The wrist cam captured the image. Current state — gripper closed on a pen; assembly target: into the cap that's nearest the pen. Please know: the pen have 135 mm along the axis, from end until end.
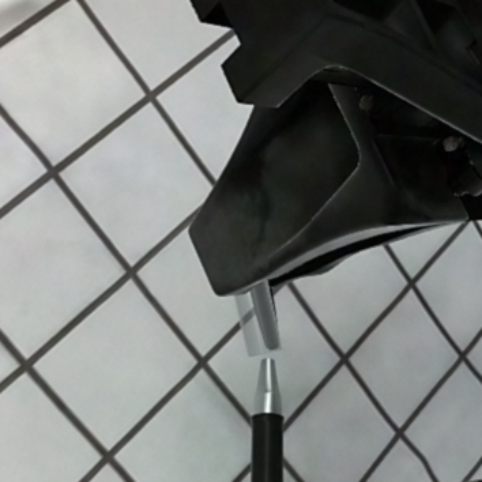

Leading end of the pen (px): (267, 359)
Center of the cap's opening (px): (265, 353)
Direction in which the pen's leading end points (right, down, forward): [0.02, -0.97, 0.25]
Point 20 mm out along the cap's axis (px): (282, 425)
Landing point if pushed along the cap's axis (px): (266, 353)

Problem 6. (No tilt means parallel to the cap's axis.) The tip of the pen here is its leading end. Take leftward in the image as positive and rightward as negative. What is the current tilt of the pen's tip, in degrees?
-13°

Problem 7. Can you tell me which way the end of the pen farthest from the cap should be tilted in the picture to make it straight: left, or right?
Right

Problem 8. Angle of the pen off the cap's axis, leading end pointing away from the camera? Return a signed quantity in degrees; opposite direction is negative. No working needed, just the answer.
+20

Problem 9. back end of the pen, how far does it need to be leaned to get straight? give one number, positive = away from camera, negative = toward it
+20°
